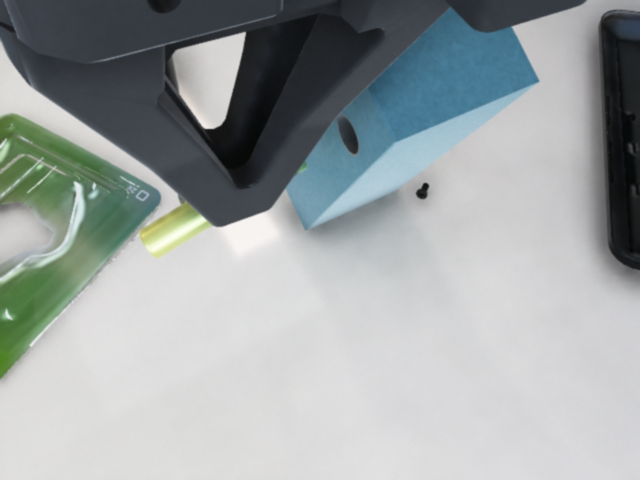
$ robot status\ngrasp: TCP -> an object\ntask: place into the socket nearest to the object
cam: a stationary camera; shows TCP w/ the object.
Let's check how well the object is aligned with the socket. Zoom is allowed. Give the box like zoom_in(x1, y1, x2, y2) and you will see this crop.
zoom_in(280, 80, 380, 180)
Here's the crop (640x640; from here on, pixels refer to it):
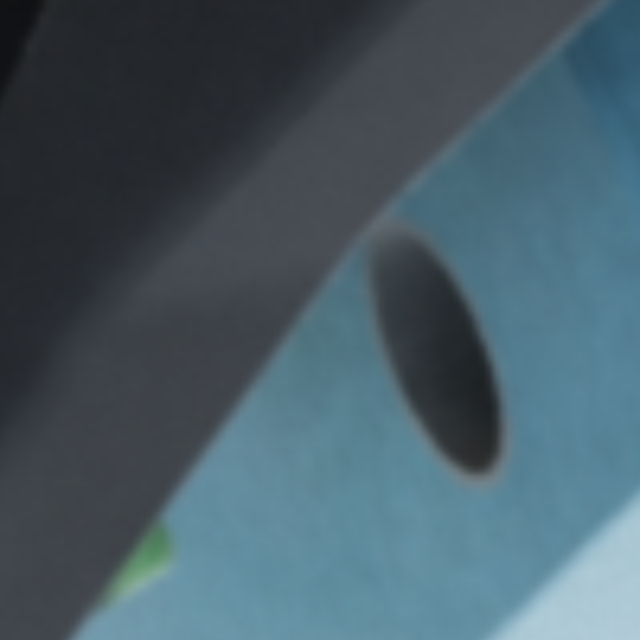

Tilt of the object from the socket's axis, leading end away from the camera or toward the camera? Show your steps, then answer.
If it were straight, the object would be seen about 73° from end-on
It's seen about 87° from end-on
Its rear end leans 87 - 73 = 14° away from the camera, so its leading end points toward the camera
So: Toward

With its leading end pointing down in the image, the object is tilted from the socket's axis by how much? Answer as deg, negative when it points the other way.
-9
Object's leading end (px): [145, 455]
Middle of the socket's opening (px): [436, 353]
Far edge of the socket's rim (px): [393, 371]
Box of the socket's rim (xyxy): [373, 231, 501, 474]
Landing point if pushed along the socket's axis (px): [431, 338]
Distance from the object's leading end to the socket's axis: 0.6 mm
